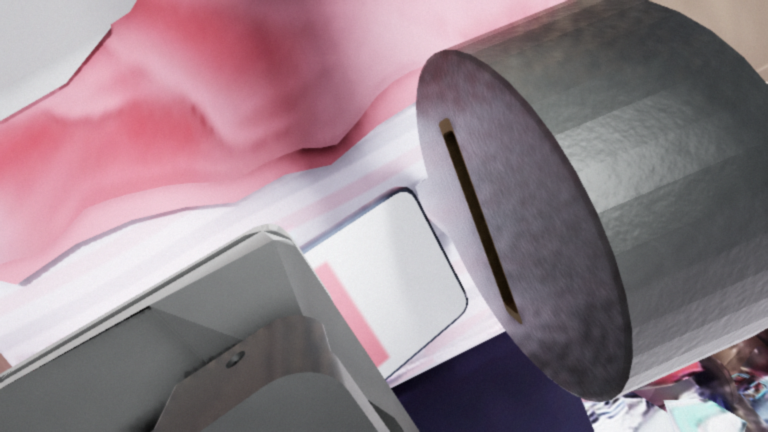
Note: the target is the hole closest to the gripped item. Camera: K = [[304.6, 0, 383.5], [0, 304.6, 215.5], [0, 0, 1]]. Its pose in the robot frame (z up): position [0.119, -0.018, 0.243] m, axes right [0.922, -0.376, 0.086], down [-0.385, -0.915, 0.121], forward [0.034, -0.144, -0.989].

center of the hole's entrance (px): (480, 224)
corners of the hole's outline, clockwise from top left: (442, 134), (452, 129), (519, 316), (504, 303)
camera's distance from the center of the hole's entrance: 13.0 cm
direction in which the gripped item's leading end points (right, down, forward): [0.80, -0.54, 0.27]
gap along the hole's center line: 14.3 mm
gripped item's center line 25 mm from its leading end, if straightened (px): (393, 265)
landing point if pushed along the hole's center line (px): (466, 234)

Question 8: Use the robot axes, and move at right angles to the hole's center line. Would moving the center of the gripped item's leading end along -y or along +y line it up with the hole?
+y

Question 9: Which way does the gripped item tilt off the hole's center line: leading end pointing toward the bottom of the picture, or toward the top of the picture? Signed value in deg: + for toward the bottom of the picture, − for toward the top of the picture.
-13

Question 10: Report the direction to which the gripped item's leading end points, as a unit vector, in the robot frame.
[0.95, 0.15, -0.26]

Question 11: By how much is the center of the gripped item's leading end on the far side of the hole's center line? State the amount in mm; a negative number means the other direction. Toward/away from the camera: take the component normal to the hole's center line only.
27.8

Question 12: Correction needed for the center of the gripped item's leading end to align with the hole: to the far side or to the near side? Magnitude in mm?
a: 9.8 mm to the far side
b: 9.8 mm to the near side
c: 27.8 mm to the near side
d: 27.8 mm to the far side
c

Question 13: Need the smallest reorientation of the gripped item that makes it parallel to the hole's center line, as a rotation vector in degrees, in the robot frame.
[0, -15, -9]

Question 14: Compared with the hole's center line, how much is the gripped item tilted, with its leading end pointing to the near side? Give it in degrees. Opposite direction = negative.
-12

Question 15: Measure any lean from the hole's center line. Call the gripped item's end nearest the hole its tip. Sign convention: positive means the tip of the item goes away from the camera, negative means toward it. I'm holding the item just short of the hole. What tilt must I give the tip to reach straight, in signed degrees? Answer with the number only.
-12

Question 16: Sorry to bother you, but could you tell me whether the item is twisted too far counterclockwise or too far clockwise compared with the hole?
Clockwise

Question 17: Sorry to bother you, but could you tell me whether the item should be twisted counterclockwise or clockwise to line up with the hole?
Counterclockwise
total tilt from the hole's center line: 18 deg
